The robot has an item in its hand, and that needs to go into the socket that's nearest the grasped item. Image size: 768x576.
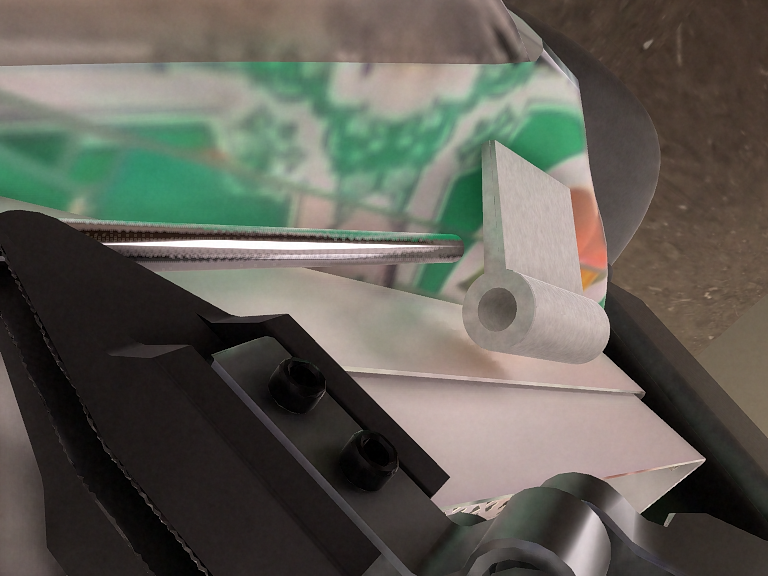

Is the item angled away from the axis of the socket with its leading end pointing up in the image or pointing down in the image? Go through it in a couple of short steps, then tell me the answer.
Leading end at (452, 248)
50 mm back along its center line: (331, 247)
If it were straight, that would be at (318, 199)
The difference has a component of 42.3 px down in the image
At about 4.85 px/mm, that's 42.3 / 4.85 = 8.7 mm
Its rear end leans asin(8.7 / 50) = 10° that way, so its leading end points up in the image
Answer: Up
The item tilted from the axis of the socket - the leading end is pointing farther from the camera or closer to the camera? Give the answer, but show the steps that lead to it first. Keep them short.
If it were straight, the item would be seen about 37° from end-on
It's seen about 29° from end-on
Its rear end leans 37 - 29 = 8° closer to the camera, so its leading end points farther from the camera
Answer: Farther
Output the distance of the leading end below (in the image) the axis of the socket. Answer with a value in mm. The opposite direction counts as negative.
-11.7
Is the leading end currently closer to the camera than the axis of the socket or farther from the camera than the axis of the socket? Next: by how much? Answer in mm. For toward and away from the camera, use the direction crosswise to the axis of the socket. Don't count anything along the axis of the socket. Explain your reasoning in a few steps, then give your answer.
Leading end at (452, 248), socket at (496, 309)
Gap along the axis ≈ 3.6 mm
Pushed straight in, it lands at (459, 251)
Its miss has a component of 53.6 px farther from the camera
Scale that way ≈ 3.18 px/mm
Offset = 53.6 / 3.18 = 16.9 mm
Answer: Farther, 16.9 mm
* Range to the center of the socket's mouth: 16.4 cm
